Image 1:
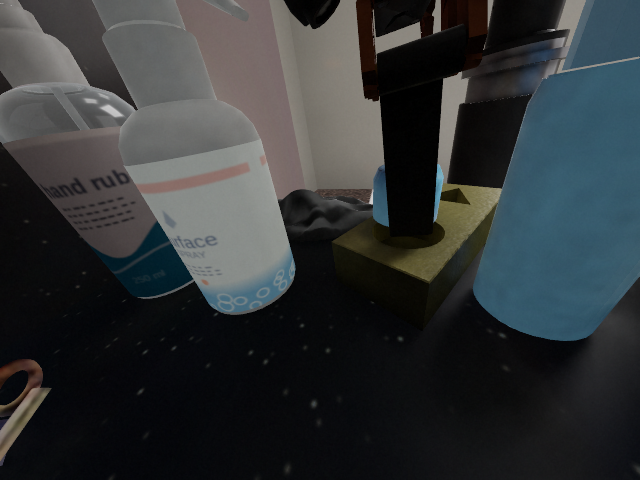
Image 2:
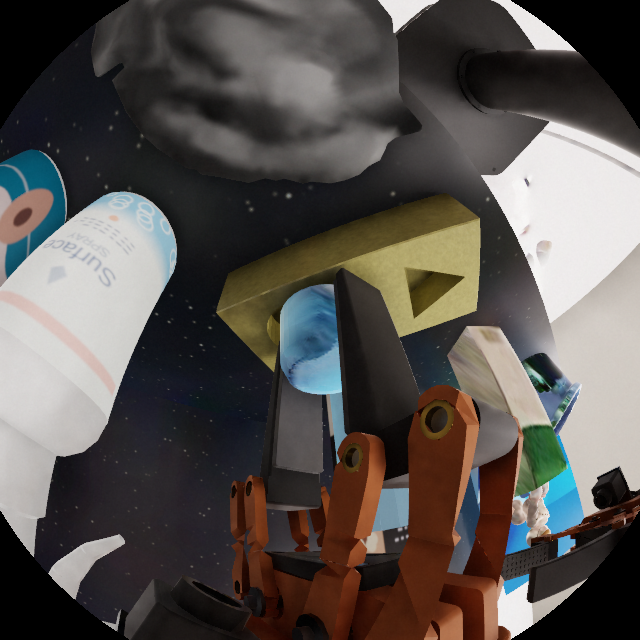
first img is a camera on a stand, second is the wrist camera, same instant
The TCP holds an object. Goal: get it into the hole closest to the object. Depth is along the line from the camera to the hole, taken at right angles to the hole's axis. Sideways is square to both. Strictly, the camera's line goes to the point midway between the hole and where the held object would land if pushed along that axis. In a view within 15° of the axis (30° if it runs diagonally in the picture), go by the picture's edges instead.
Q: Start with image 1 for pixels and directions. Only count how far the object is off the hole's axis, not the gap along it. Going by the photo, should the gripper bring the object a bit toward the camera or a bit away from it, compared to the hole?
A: A bit toward the camera, 14 mm.
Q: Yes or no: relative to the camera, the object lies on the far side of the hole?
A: Yes
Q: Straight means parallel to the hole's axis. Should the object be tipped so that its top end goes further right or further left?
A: left
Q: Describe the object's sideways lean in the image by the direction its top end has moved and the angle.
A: Right, 2°
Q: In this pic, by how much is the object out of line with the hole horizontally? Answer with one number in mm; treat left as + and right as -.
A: +2 mm
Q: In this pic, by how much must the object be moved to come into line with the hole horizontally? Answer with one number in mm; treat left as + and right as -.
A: -2 mm
